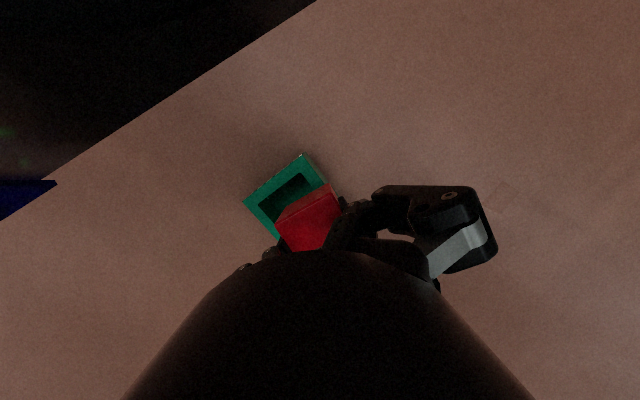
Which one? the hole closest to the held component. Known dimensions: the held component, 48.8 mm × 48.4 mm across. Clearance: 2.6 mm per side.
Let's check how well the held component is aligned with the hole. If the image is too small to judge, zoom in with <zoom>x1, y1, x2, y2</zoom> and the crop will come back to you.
<zoom>210, 100, 430, 320</zoom>
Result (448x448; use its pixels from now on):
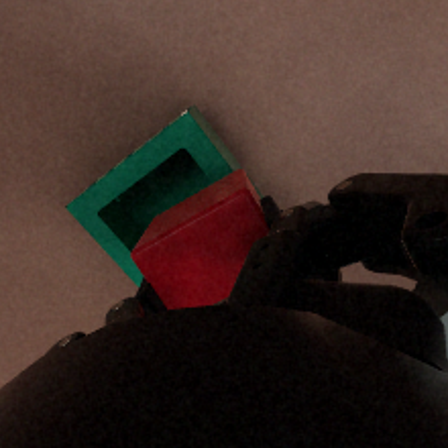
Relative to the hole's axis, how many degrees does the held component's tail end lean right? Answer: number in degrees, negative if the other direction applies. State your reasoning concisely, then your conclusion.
Leading end at [222, 235]
30 mm back along its center line: [221, 258]
If it were straight, that would be at [221, 264]
The difference has a component of 1.0 px left
At about 2.46 px/mm, that's 1.0 / 2.46 = 0.4 mm
Its tail end leans asin(0.4 / 30) = 1° that way, so its leading end points right
So: -1
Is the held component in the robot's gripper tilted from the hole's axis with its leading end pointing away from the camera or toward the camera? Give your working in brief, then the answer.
If it were straight, the held component would be seen about 23° from end-on
It's seen about 18° from end-on
Its tail end leans 23 - 18 = 5° toward the camera, so its leading end points away from the camera
So: away
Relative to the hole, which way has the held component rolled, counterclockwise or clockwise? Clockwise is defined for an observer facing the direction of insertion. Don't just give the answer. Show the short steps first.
Across its leading end, its midline runs from [179, 259] to [267, 210]
Matched to the hole, that would run from [182, 264] to [263, 206]
So it's rolled about 6° clockwise
So: clockwise
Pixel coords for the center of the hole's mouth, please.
[174, 223]
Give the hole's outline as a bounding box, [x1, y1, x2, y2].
[95, 146, 252, 292]
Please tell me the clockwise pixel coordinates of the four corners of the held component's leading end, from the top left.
[152, 218], [241, 166], [291, 252], [204, 299]
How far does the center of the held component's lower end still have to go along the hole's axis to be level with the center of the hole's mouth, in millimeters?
Can't tell exactly from this far: roughly 0 to 19 mm. A closer look would settle it.
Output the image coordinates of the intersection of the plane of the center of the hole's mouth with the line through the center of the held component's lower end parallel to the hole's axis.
[222, 232]
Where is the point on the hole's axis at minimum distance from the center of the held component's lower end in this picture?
[173, 226]
